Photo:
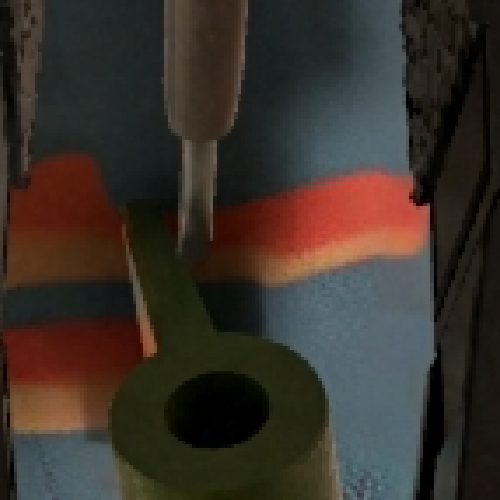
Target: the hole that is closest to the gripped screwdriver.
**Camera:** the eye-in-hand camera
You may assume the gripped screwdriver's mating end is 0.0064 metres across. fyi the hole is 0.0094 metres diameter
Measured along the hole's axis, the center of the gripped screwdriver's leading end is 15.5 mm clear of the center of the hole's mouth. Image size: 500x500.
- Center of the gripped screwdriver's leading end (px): (193, 259)
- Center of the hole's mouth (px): (217, 409)
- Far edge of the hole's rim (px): (211, 372)
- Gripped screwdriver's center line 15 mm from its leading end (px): (200, 121)
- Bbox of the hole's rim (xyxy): [163, 371, 270, 448]
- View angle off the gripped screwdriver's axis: 48°
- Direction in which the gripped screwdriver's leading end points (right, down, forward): [-0.01, 0.87, 0.49]
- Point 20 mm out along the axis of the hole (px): (188, 231)
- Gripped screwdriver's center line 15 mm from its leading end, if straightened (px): (171, 118)
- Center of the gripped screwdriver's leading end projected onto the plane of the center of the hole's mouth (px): (215, 395)
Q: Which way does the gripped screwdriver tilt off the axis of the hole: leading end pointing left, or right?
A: Left
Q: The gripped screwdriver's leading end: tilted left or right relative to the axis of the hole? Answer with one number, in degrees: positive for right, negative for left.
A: -9
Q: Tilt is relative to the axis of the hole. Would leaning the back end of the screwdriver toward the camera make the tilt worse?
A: Yes
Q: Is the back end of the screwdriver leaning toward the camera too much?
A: Yes
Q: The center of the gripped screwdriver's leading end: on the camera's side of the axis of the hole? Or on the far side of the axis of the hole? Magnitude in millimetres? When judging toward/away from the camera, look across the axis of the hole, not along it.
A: 2 mm to the far side
